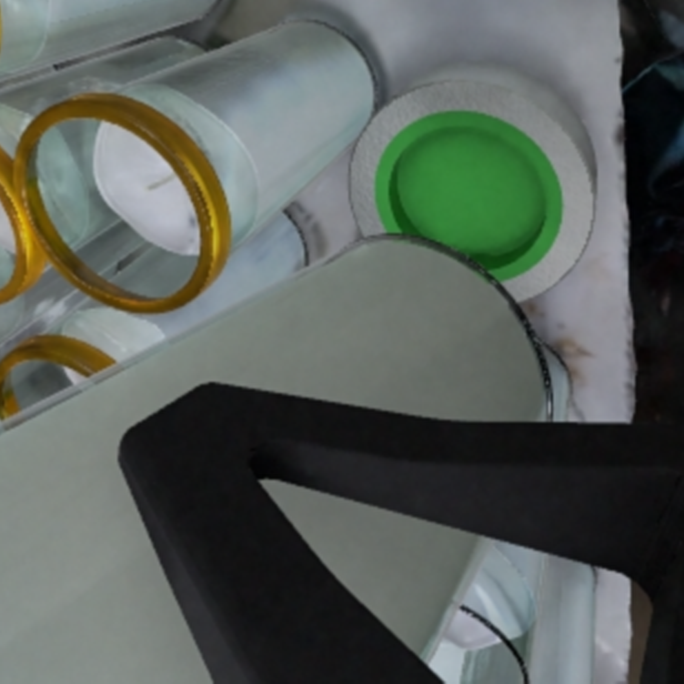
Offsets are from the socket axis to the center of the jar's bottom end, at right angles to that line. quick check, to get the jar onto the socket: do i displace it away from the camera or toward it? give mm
away from the camera, 22 mm
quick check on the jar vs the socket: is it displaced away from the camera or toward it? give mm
toward the camera, 22 mm
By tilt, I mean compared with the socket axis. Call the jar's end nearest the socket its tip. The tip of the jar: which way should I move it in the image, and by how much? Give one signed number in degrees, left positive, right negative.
15°
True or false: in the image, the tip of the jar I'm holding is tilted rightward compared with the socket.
True
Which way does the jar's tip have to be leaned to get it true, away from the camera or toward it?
Toward
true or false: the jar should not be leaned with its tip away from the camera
true
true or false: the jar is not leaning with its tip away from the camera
false
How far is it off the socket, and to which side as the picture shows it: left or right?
8 mm to the right
